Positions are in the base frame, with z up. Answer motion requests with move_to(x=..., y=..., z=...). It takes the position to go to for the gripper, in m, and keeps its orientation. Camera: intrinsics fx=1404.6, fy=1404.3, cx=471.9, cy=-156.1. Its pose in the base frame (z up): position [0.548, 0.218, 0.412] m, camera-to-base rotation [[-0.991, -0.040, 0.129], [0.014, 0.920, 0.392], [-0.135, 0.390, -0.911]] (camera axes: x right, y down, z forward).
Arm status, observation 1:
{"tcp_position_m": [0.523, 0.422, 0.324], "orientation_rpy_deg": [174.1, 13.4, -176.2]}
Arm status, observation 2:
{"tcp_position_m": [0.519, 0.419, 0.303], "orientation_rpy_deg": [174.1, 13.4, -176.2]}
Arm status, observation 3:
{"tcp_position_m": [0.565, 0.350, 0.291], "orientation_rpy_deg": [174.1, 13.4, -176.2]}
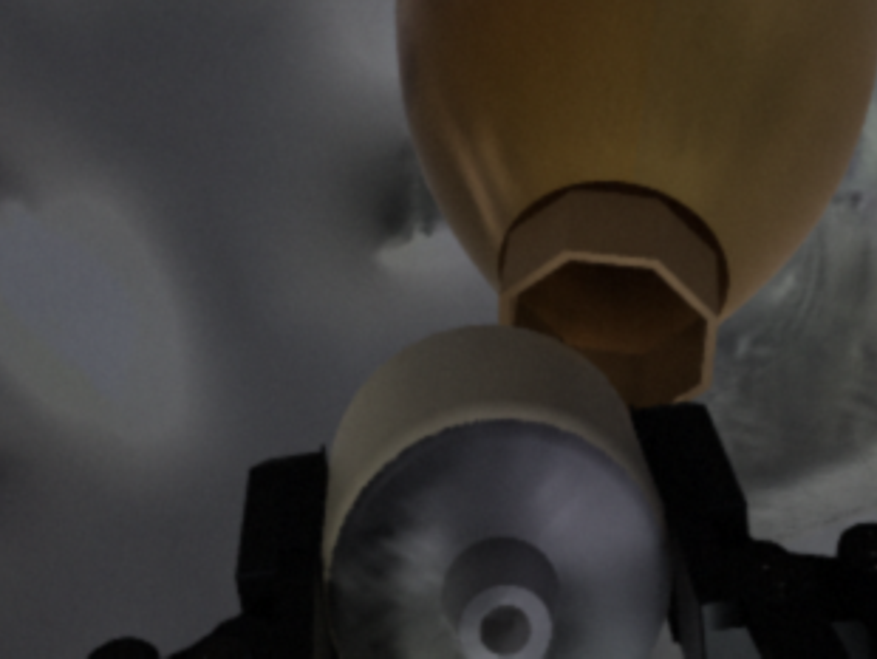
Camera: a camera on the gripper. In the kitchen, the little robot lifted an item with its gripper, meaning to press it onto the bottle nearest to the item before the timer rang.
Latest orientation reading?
[174.1, 13.4, -176.2]
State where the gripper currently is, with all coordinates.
[0.565, 0.350, 0.291]
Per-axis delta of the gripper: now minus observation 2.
[0.046, -0.069, -0.012]
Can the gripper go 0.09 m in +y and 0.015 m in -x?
move_to(x=0.550, y=0.440, z=0.291)
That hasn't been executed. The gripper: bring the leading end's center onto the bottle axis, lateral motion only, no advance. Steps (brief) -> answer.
Now at [0.565, 0.350, 0.291]
Move by [-0.013, 0.003, 0.000]
x: 0.565 - 0.013 = 0.552
y: 0.350 + 0.003 = 0.353
z: 0.291 + 0.000 = 0.291
Answer: move_to(x=0.552, y=0.353, z=0.291)
